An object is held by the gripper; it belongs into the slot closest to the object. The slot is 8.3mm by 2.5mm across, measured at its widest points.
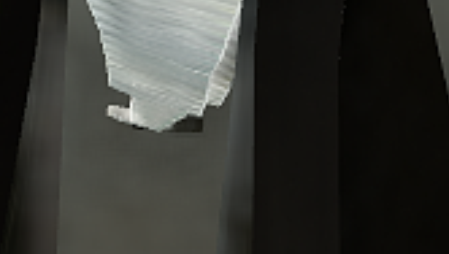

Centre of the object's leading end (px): (136, 120)
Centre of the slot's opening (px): (168, 120)
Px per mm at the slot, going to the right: 8.5
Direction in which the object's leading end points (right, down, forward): [0.04, 0.18, 0.98]
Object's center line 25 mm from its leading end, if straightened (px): (85, 68)
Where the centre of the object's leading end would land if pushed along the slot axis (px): (147, 131)
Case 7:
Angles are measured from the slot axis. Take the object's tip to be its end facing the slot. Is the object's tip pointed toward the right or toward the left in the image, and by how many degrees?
Toward the left, 12°
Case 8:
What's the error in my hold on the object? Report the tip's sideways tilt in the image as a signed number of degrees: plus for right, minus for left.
-12°
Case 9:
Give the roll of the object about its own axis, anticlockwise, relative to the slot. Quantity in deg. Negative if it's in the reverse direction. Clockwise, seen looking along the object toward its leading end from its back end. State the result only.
-12
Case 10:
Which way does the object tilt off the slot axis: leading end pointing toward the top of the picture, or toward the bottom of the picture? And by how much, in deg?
Up, 7°
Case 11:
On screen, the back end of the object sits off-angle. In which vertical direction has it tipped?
Down
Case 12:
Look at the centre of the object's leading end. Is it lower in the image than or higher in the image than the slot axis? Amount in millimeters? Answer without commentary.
Lower, 1.2 mm
